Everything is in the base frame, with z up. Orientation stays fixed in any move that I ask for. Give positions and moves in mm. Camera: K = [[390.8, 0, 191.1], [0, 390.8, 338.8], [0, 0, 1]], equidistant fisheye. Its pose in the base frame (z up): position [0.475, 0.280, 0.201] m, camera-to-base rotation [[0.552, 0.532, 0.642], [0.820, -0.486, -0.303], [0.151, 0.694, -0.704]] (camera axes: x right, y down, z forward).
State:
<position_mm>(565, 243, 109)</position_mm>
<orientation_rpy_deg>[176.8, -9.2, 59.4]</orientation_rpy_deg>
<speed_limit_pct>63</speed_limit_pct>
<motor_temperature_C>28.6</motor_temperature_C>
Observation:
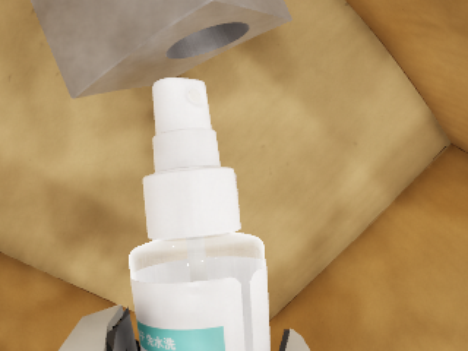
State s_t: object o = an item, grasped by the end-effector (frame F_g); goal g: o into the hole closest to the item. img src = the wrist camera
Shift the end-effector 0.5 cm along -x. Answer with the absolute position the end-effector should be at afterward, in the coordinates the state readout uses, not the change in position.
(560, 243, 109)
